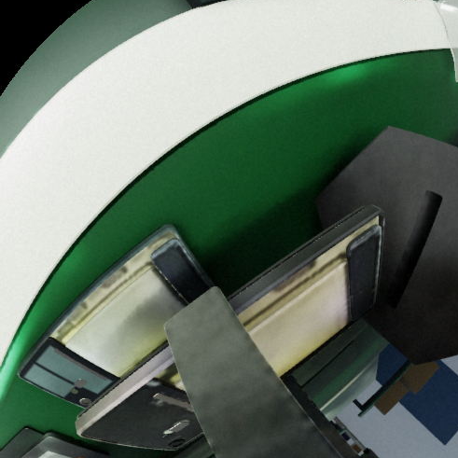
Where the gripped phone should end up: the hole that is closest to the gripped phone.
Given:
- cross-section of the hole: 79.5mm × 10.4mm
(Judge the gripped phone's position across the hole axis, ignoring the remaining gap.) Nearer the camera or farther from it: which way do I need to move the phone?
Nearer the camera.

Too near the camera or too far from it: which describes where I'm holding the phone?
Too far from it.

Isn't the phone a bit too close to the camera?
No

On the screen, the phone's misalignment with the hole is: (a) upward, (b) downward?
(a) upward

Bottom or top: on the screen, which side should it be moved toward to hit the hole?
bottom

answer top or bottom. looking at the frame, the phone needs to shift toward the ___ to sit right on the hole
bottom

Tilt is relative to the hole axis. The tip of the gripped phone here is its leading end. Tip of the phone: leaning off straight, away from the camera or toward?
Toward

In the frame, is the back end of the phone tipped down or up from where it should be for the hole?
down

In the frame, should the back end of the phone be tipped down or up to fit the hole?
up
